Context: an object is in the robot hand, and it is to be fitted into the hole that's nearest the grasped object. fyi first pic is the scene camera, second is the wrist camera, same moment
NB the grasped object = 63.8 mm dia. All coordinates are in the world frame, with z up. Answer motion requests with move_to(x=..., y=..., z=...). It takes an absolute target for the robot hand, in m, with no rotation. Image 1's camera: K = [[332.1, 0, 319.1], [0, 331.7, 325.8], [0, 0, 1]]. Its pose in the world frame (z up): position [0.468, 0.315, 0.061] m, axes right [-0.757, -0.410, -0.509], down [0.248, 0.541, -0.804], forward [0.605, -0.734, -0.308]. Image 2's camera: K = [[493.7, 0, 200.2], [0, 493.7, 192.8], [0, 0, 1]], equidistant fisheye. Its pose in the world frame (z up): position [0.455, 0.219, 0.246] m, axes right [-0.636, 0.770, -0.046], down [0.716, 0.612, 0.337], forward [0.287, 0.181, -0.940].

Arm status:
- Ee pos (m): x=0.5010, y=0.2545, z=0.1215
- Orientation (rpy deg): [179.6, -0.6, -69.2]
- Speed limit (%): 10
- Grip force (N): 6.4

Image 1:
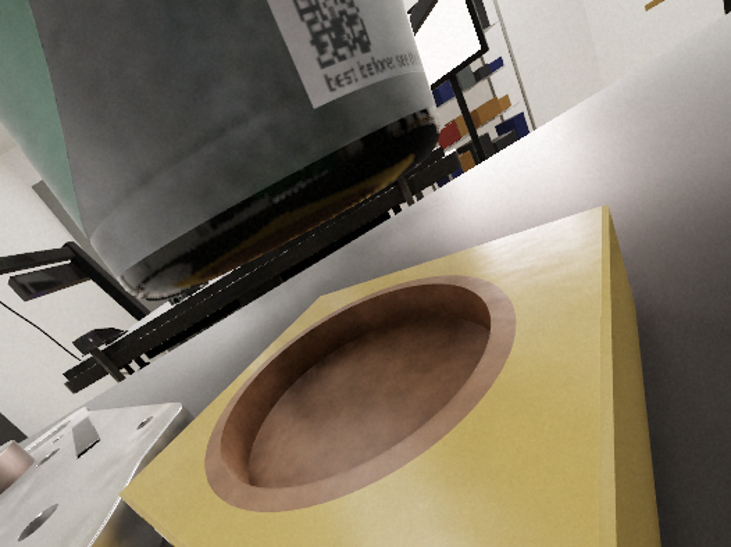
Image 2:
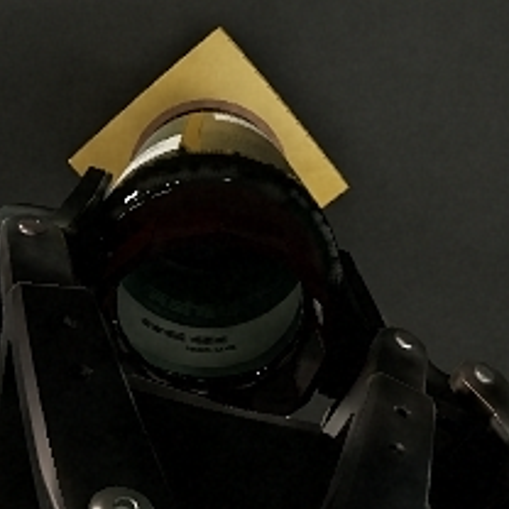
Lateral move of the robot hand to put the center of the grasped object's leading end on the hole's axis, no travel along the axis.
move_to(x=0.5063, y=0.2571, z=0.1215)
